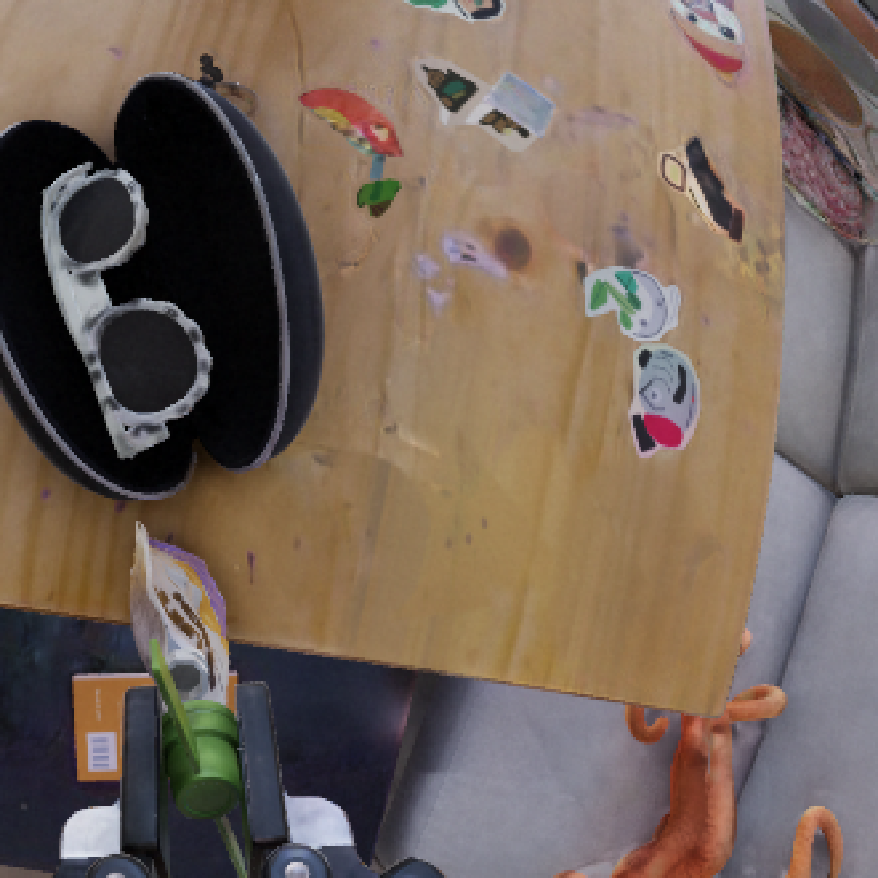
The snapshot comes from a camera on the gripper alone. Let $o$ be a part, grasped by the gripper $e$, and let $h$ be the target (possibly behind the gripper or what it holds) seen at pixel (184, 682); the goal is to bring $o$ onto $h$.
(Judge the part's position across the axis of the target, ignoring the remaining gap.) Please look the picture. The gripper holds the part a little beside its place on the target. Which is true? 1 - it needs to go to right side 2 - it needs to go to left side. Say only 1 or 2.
2
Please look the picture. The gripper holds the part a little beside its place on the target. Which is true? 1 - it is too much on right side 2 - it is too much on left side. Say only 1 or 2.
1
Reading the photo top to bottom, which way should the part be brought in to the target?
Toward the top
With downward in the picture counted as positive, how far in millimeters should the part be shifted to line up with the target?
-4.6 mm
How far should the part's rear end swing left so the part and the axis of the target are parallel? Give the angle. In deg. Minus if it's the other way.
2.3
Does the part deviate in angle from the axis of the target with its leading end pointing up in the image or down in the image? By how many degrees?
up, 25.4°
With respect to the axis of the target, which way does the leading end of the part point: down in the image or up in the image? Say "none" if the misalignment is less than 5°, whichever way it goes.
up
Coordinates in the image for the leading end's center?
(197, 731)
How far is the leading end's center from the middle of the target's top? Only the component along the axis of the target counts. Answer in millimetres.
Hard to tell from nearly end-on: roughly 16 to 35 mm. A side view would settle it.
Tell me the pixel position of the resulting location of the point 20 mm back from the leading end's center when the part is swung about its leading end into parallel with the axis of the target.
(204, 762)
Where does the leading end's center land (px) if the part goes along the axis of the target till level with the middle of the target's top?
(189, 700)
